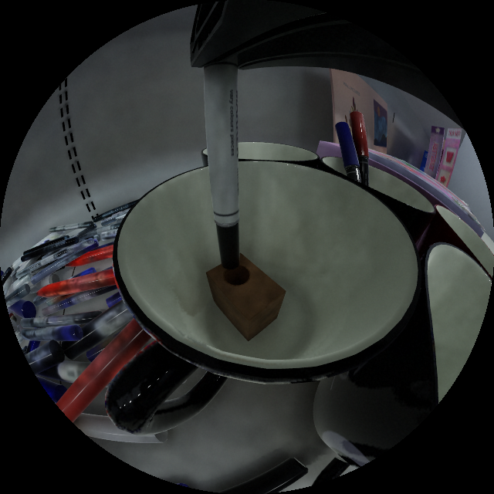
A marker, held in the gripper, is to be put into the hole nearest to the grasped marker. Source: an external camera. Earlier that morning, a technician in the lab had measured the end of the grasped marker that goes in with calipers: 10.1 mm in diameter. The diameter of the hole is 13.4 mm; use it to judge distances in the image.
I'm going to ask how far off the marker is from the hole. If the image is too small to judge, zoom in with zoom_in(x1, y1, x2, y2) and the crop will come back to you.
zoom_in(160, 200, 270, 310)
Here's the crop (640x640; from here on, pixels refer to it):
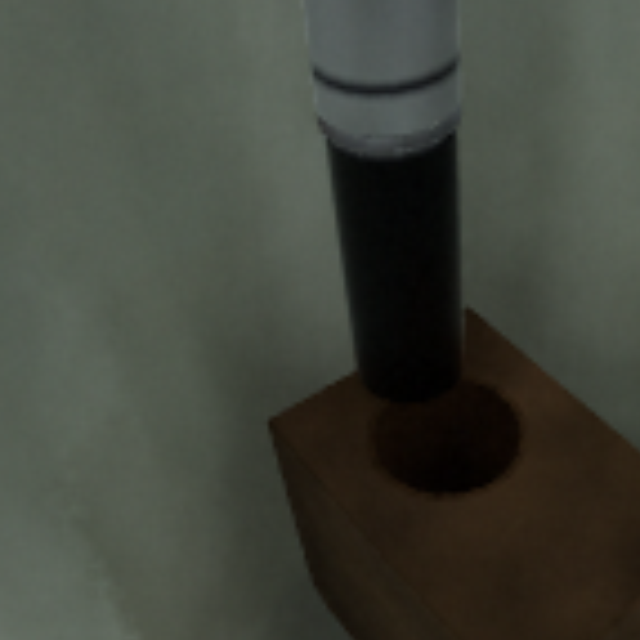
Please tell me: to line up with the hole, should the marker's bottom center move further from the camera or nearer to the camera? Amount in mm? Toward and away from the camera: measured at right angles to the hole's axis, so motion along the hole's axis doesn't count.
nearer, 6 mm
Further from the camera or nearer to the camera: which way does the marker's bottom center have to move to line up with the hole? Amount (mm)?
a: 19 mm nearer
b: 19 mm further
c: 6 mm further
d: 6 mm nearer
d
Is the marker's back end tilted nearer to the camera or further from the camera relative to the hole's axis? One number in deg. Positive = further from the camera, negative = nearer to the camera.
0
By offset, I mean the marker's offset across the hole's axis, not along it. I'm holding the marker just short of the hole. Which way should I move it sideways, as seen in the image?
Right.
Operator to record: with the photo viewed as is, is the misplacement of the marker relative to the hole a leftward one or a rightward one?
Leftward
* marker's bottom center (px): (411, 366)
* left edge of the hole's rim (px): (372, 439)
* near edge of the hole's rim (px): (452, 494)
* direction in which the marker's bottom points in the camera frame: [0.00, 0.75, 0.67]
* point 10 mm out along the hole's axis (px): (442, 358)
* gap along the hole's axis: 3 mm
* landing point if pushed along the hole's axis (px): (412, 385)
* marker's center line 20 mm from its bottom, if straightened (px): (396, 193)
